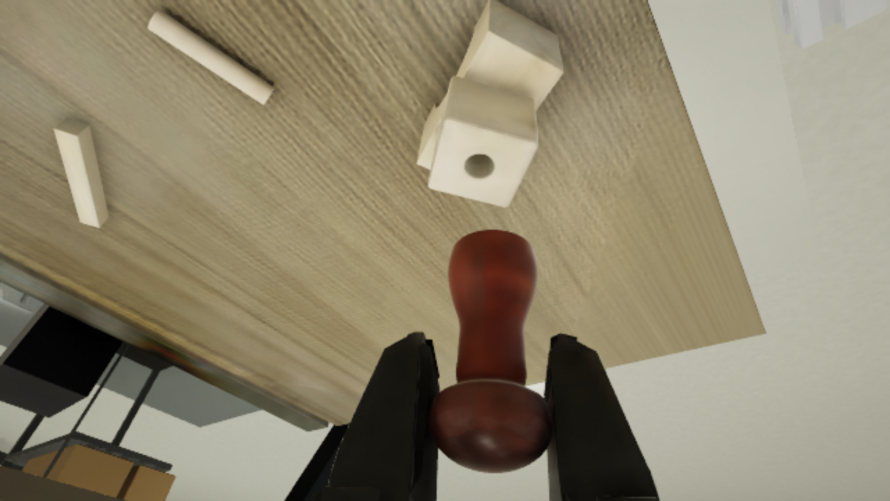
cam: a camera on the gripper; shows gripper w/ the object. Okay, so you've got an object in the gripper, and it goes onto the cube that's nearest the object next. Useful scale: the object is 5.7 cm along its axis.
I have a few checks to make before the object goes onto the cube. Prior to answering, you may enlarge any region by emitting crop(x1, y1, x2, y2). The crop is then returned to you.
crop(190, 11, 680, 501)
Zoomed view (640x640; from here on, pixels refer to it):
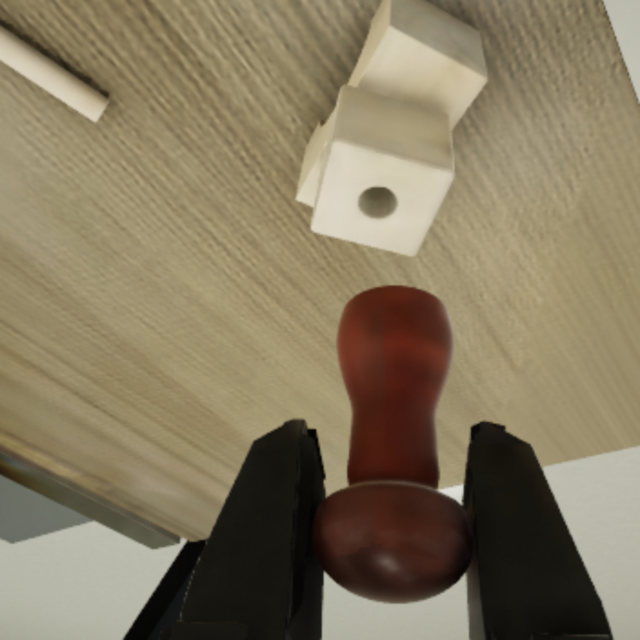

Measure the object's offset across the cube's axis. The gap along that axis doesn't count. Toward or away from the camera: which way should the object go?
Toward the camera

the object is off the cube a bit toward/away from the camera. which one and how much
away, 5.3 mm

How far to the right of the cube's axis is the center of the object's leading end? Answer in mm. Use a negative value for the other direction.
5.1

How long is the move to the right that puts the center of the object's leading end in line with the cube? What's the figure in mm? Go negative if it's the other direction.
-5.1

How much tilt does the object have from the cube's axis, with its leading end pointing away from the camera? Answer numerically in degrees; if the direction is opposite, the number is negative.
-6

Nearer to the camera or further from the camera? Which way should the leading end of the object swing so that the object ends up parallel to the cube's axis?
further

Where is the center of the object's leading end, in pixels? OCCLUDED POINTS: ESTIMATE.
[395, 317]

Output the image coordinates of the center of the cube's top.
[377, 205]

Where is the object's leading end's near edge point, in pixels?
[397, 282]

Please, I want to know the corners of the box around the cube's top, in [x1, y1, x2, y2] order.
[306, 140, 457, 259]

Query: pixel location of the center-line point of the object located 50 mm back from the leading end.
[391, 554]

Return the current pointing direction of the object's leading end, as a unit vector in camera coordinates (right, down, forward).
[0.07, -0.80, 0.59]

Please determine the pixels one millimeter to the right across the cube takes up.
4.0

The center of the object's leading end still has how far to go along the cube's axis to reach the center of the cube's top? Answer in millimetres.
33.1 mm

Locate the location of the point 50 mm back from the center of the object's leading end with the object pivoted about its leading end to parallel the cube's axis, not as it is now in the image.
[390, 544]

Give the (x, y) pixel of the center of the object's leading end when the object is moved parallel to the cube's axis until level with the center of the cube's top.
[397, 222]
